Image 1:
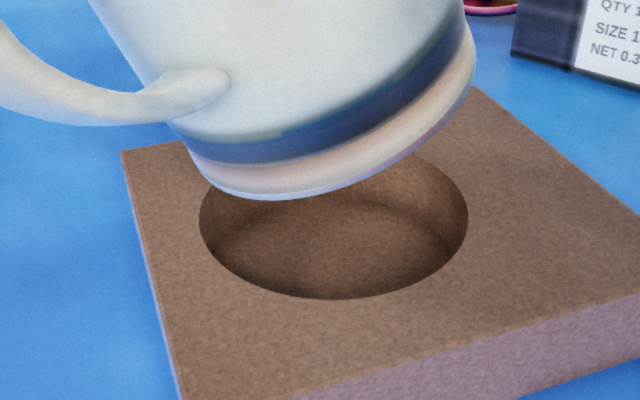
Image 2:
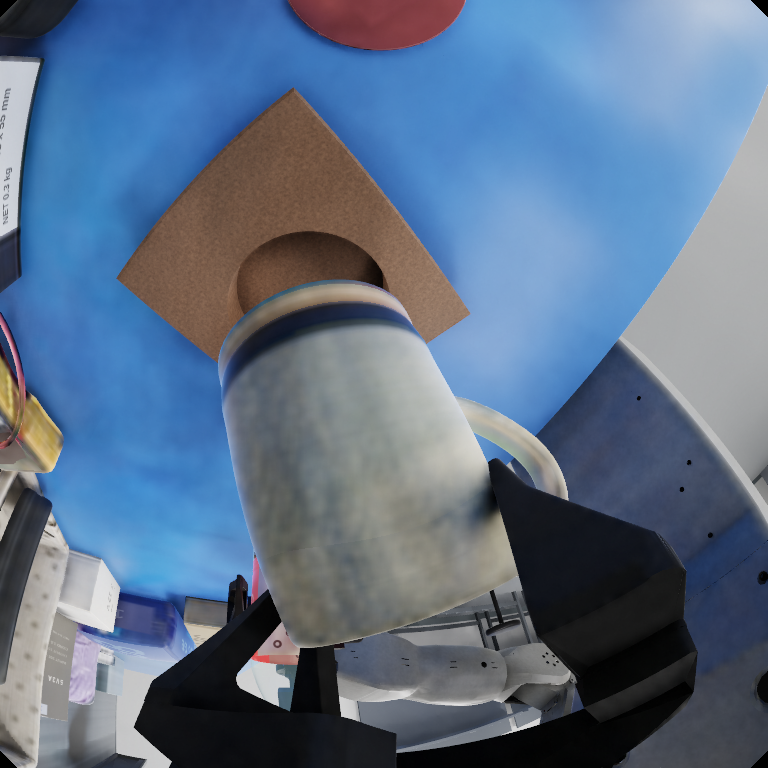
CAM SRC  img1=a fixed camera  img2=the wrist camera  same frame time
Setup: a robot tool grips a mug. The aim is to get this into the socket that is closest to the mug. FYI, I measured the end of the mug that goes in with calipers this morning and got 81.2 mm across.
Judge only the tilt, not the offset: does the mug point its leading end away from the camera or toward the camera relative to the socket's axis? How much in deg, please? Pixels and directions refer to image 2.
16° toward

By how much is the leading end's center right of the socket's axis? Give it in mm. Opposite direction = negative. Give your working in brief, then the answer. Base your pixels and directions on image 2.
Leading end at x=317, y=357, socket at x=308, y=311
Gap along the axis ≈ 40.9 mm
Pushed straight in, it lands at x=316, y=310
Its miss has a component of 8.3 px right
Scale that way ≈ 2.0 px/mm
Offset = 8.3 / 2.0 = 4.2 mm
So: 4.2

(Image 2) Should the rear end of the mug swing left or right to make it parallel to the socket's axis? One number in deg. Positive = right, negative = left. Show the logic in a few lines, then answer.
Leading end at x=317, y=357
50 mm back along its center line: x=355, y=469
If it were straight, that would be at x=320, y=452
The difference has a component of 37.6 px right
At about 3.1 px/mm, that's 37.6 / 3.1 = 12.1 mm
Its rear end leans asin(12.1 / 50) = 14° that way, so its leading end points left
So: -14
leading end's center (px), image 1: x=327, y=92
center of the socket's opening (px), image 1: x=333, y=206
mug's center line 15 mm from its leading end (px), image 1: x=307, y=46
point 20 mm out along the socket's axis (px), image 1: x=333, y=151
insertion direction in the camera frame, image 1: [0.01, 0.82, 0.58]
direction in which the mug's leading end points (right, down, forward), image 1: [0.36, 0.69, 0.63]
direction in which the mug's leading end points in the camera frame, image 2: [-0.35, -0.80, 0.49]
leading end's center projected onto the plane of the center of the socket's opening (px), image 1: x=328, y=214

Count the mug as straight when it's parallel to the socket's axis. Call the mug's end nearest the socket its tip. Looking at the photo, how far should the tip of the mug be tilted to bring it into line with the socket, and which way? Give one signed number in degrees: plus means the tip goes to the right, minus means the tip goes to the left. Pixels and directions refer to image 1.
-20°

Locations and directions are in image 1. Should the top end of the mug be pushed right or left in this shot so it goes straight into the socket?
Right.
